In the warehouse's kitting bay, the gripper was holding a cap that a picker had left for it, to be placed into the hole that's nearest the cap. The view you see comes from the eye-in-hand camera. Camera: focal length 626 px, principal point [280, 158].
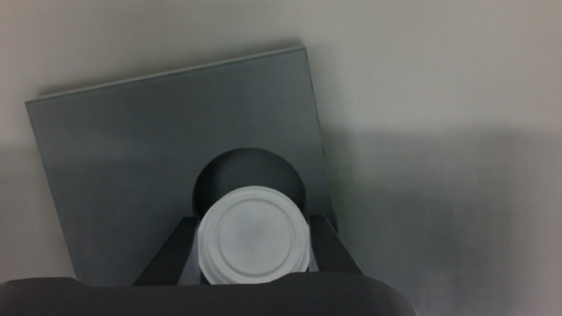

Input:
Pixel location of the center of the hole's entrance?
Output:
[249, 203]
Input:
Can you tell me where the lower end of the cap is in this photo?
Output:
[255, 237]
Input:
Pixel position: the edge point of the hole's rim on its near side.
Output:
[253, 147]
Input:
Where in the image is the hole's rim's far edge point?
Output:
[244, 256]
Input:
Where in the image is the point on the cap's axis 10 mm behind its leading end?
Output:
[253, 245]
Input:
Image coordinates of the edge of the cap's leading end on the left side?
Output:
[202, 233]
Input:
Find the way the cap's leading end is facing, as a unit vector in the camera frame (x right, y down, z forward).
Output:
[0.00, -0.07, 1.00]
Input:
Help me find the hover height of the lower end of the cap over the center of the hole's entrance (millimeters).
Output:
3.7 mm
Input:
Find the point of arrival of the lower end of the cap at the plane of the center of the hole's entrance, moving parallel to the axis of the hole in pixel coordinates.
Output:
[255, 233]
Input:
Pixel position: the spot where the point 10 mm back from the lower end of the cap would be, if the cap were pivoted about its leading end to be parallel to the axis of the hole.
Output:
[254, 251]
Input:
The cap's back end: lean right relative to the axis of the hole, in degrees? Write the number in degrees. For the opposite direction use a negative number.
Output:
-2
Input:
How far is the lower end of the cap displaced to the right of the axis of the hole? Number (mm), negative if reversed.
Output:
+2.5
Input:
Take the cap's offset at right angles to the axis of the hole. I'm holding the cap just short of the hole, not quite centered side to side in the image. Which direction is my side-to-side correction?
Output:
Leftward.
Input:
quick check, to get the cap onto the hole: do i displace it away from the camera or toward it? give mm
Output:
toward the camera, 8.8 mm
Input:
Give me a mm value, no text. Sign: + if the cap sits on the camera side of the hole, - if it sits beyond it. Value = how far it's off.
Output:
-8.8
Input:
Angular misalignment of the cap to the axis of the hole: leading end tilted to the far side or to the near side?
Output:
Far side
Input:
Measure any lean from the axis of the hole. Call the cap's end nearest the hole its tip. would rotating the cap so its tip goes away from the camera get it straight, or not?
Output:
no
